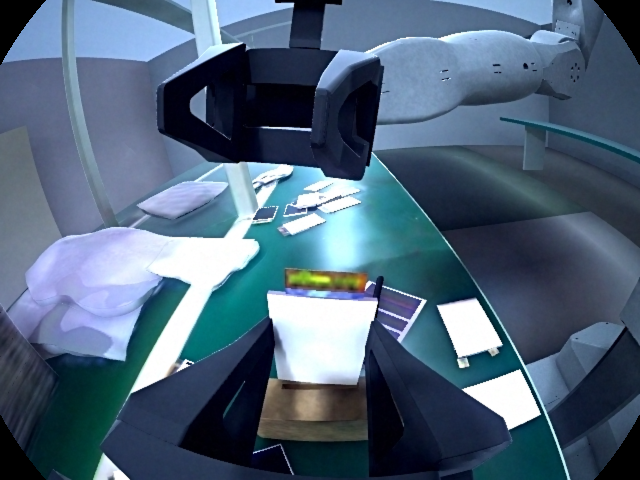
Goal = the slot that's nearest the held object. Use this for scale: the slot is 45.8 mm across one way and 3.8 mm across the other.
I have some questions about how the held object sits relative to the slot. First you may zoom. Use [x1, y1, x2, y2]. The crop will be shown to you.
[170, 220, 390, 440]
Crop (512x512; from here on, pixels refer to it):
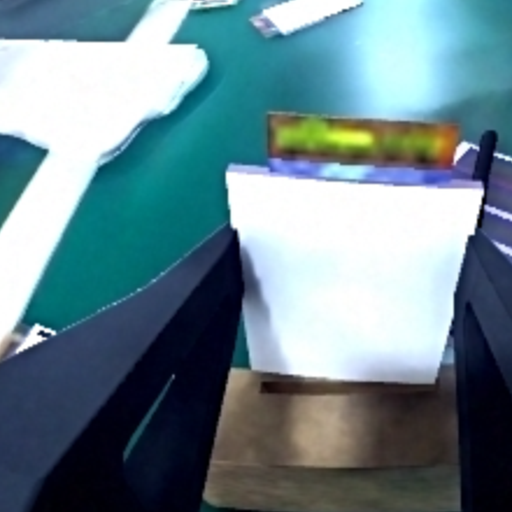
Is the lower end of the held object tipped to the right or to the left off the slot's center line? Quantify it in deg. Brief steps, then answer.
Lower end at [342, 375]
50 mm back along its center line: [353, 235]
If it were straight, that would be at [297, 246]
The difference has a component of 57.3 px to the right
At about 5.43 px/mm, that's 57.3 / 5.43 = 10.6 mm
Its rear end leans asin(10.6 / 50) = 12° that way, so its lower end points to the left
Answer: left, 12°
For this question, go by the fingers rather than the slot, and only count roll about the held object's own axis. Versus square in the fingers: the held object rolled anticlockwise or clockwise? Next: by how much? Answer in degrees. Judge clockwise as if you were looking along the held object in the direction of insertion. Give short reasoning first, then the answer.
Across its lower end, its midline runs from [252, 365] to [433, 380]
Square in the fingers, that would run from [252, 365] to [433, 379]
So it's rolled about 0°
Answer: 0°
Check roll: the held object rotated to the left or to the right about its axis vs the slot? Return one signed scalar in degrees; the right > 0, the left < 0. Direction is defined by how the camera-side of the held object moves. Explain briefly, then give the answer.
Across its lower end, its midline runs from [252, 365] to [433, 380]
Matched to the slot, that would run from [252, 366] to [433, 379]
So it's rolled about 0°
Answer: 0
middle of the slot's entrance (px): [347, 388]
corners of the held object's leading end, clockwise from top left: [253, 361], [433, 375], [434, 384], [251, 369]
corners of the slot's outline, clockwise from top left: [261, 381], [439, 377], [439, 390], [259, 393]
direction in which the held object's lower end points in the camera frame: [-0.05, 0.90, 0.44]
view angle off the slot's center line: 29°
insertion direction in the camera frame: [0.16, 0.86, 0.48]
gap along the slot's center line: 6.5 mm
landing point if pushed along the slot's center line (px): [347, 387]
